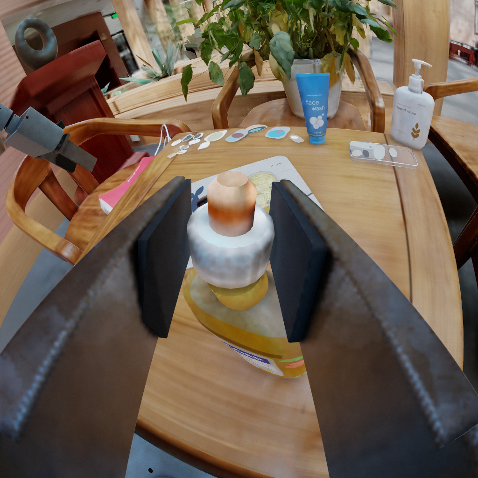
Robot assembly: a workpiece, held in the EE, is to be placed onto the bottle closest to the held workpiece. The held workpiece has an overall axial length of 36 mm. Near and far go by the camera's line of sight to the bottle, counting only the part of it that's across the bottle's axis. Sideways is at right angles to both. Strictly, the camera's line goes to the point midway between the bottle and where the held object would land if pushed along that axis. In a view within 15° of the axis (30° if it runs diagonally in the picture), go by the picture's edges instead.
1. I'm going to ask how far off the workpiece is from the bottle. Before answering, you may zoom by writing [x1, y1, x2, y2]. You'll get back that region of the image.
[110, 140, 300, 330]
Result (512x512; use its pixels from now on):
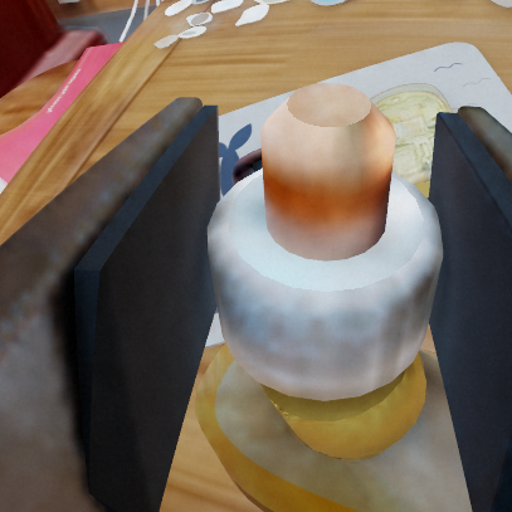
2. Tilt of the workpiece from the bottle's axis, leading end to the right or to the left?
Left
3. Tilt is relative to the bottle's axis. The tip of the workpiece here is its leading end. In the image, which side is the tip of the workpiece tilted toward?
Left
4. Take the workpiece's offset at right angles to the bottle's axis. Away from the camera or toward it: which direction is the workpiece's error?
Away from the camera.
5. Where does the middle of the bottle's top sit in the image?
(332, 347)
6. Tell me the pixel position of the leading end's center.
(323, 311)
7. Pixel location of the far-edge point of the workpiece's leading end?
(291, 242)
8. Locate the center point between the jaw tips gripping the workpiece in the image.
(326, 198)
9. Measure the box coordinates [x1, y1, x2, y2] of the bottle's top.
[256, 281, 413, 421]
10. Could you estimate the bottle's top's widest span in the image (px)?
161 px
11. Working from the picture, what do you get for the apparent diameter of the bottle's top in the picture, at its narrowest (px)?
133 px
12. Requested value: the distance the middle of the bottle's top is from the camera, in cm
9.9 cm
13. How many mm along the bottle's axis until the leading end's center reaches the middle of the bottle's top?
5.4 mm
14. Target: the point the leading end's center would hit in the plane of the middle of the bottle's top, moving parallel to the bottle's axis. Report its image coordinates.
(332, 330)
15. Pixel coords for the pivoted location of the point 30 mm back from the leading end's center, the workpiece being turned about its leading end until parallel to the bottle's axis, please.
(257, 167)
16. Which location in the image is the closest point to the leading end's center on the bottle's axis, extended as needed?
(323, 328)
